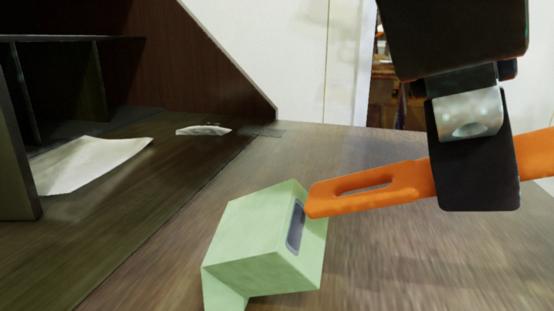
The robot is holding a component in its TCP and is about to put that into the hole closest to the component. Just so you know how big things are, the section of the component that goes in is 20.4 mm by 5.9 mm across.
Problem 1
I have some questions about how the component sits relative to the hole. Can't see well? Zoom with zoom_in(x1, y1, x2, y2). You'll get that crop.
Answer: zoom_in(270, 110, 430, 270)
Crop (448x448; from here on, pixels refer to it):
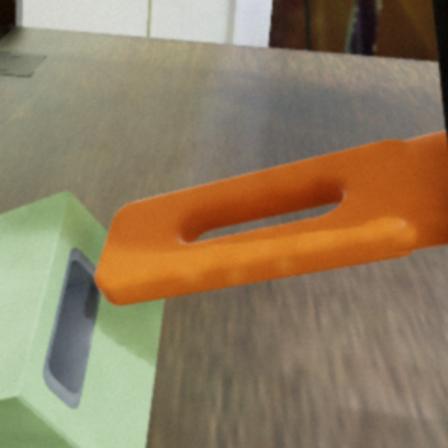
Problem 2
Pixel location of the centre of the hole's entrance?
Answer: (74, 324)
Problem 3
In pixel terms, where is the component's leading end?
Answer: (108, 256)
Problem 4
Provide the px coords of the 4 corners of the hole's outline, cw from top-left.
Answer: (72, 255), (99, 283), (77, 399), (46, 370)
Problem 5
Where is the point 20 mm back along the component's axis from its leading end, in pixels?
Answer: (219, 232)
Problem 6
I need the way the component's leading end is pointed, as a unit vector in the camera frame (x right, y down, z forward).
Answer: [-0.80, 0.26, 0.54]
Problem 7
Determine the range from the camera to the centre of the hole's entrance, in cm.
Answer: 14.7 cm
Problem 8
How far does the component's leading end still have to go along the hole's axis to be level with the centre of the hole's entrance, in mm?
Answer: 6 mm
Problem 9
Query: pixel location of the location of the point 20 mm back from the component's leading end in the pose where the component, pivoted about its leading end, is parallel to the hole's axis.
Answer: (215, 224)
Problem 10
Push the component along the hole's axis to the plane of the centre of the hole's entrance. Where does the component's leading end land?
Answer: (81, 264)
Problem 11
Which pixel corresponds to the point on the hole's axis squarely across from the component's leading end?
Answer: (103, 316)
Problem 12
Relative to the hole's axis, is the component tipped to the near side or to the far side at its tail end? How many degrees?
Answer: 2° to the far side
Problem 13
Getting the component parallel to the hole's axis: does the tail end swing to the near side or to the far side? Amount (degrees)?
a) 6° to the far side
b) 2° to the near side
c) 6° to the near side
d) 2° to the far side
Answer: b
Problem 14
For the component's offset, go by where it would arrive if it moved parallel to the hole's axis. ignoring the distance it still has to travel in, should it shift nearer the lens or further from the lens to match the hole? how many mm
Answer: nearer the lens, 7 mm
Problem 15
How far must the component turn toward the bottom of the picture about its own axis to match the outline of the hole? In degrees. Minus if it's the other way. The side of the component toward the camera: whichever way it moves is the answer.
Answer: 6
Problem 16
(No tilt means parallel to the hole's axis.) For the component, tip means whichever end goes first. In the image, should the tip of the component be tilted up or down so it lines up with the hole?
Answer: down
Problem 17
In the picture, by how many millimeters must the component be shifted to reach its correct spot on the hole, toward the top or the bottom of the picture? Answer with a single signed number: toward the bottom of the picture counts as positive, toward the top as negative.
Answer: +9 mm
